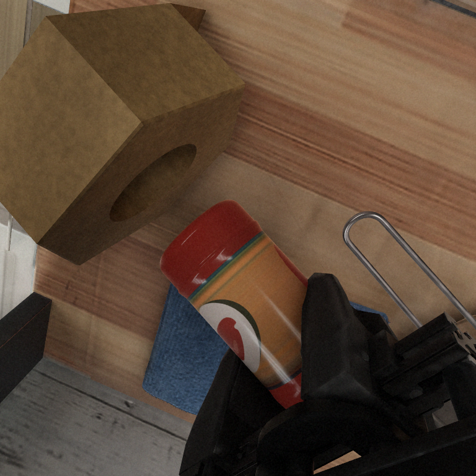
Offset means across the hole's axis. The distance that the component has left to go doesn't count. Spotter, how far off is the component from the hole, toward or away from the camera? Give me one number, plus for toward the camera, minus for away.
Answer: -2.6 mm
